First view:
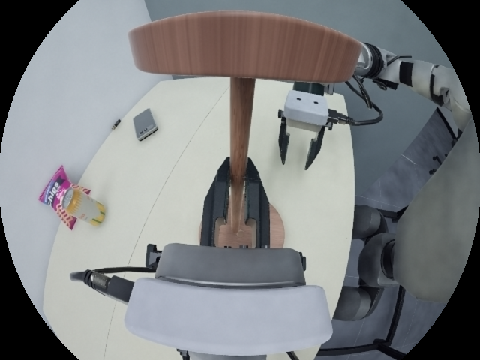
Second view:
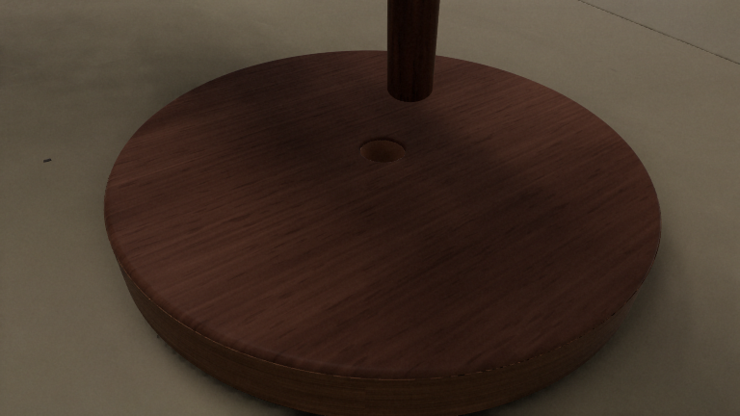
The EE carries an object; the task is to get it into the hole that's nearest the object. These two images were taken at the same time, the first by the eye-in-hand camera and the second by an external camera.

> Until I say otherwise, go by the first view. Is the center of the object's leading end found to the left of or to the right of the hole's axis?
left

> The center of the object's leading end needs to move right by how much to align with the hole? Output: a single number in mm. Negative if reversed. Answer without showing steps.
6.1

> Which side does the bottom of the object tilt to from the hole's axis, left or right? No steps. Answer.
left

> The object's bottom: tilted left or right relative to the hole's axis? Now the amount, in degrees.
left, 9 deg

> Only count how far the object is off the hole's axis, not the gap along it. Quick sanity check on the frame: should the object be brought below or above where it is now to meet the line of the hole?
Below

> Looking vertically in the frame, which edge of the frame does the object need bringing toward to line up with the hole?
The bottom edge

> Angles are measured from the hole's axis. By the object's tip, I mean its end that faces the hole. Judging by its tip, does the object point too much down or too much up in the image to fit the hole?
down

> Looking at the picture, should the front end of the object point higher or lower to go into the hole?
higher
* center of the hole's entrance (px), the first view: (240, 233)
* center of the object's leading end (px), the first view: (235, 229)
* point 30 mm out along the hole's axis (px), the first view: (238, 229)
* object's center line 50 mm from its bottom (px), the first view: (235, 218)
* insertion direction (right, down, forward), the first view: [0.11, 0.49, 0.87]
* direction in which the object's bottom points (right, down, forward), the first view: [-0.04, 0.56, 0.83]
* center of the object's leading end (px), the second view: (409, 89)
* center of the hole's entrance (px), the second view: (382, 148)
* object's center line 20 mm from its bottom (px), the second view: (412, 18)
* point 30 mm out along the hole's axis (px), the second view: (387, 44)
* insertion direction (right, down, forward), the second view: [-0.02, 0.78, 0.62]
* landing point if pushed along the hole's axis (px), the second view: (405, 145)
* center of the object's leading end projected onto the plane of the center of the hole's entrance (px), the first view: (236, 231)

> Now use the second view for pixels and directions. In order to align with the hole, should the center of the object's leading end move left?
yes

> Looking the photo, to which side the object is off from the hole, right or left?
Right

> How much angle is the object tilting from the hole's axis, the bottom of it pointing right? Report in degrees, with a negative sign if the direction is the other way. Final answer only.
2

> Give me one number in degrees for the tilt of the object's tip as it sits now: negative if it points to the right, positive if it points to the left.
-2°
